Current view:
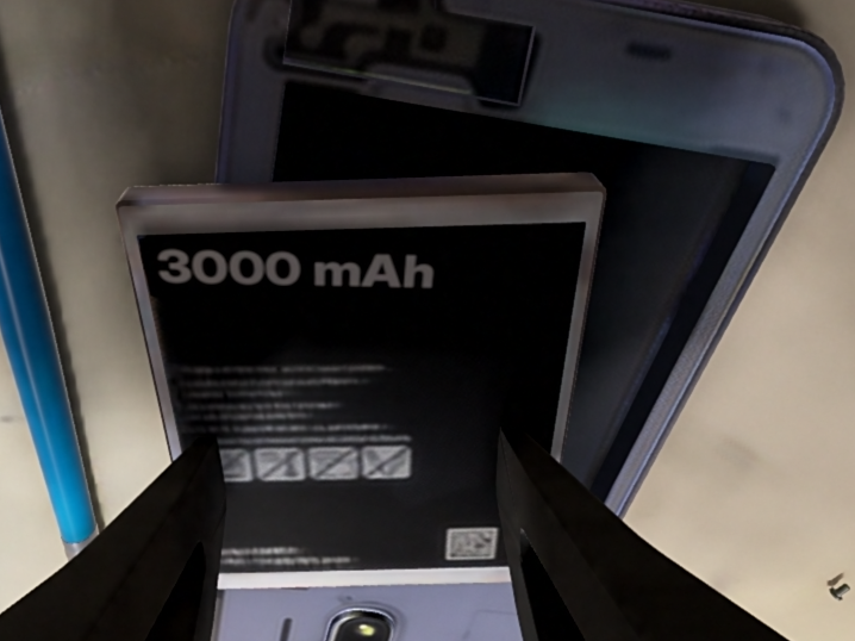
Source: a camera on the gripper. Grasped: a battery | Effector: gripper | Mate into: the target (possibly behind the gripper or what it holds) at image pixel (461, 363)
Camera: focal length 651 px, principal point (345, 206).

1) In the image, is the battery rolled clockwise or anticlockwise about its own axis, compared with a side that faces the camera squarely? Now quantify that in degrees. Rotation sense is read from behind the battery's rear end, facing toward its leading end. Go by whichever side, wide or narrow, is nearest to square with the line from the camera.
0 degrees
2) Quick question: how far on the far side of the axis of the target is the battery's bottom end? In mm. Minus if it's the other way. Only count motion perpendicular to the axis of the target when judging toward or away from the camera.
+6
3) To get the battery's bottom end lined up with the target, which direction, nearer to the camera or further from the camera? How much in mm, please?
Nearer, 6 mm
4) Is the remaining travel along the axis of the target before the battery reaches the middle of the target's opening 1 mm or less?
Yes
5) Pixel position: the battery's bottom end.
(364, 402)
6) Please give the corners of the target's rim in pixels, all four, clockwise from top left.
(282, 79), (781, 163), (580, 552), (225, 510)
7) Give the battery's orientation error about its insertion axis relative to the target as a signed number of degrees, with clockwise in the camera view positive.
-12°
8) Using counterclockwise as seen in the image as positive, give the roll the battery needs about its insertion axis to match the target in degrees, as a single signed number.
-12
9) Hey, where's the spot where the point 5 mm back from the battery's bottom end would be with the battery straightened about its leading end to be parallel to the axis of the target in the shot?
(365, 426)
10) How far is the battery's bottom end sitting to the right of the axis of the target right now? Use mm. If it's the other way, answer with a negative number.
-16
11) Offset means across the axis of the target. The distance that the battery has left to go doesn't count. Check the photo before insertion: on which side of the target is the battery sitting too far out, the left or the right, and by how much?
The left, 16 mm
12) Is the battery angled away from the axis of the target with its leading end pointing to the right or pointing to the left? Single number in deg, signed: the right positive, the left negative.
0
